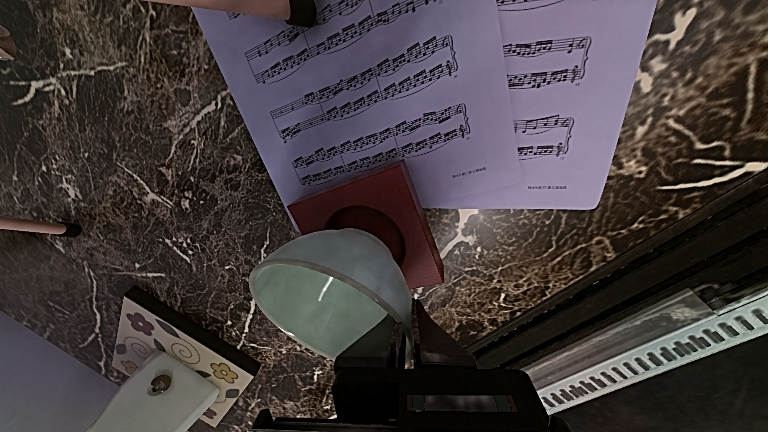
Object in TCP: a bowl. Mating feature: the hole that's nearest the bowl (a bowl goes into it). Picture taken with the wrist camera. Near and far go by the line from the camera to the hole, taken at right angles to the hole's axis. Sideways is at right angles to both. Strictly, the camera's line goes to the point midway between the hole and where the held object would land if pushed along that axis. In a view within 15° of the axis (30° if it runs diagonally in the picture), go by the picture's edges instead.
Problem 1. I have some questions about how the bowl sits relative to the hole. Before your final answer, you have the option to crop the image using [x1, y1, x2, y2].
[250, 170, 440, 360]
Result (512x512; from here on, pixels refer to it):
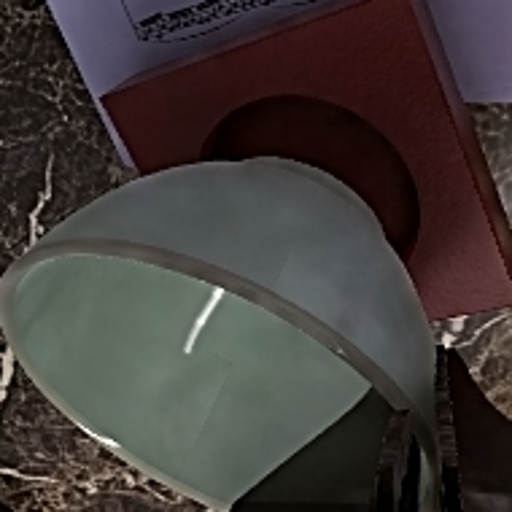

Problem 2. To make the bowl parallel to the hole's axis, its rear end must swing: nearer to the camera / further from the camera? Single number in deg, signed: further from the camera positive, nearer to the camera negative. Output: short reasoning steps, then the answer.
If it were straight, the bowl would be seen about 36° from end-on
It's seen about 54° from end-on
Its rear end leans 54 - 36 = 18° further from the camera, so its leading end points nearer to the camera
Answer: -18

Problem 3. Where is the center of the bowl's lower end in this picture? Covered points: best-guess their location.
(299, 226)

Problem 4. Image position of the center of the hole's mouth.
(304, 206)

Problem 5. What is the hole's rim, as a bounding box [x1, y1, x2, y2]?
[194, 94, 419, 303]

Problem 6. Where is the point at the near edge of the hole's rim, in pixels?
(355, 111)

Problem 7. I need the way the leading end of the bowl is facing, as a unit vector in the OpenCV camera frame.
[0.30, -0.62, 0.72]

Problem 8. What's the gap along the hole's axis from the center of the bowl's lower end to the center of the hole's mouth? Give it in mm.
9.4 mm

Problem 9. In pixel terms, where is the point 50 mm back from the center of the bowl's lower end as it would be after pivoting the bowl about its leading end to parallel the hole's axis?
(241, 334)

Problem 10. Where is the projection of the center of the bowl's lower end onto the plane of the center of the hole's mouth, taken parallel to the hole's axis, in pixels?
(307, 210)

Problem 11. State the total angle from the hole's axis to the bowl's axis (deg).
18 degrees
